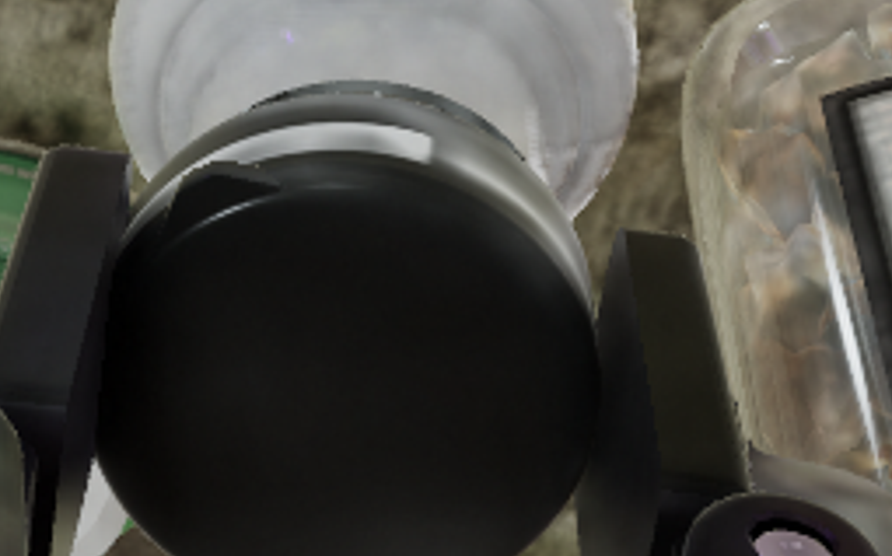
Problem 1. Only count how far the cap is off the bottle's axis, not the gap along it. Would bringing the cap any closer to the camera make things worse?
No

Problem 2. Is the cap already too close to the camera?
No

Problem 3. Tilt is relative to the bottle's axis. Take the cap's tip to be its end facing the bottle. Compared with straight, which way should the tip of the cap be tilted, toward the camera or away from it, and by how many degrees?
Toward the camera, 9°

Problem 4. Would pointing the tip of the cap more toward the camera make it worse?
No
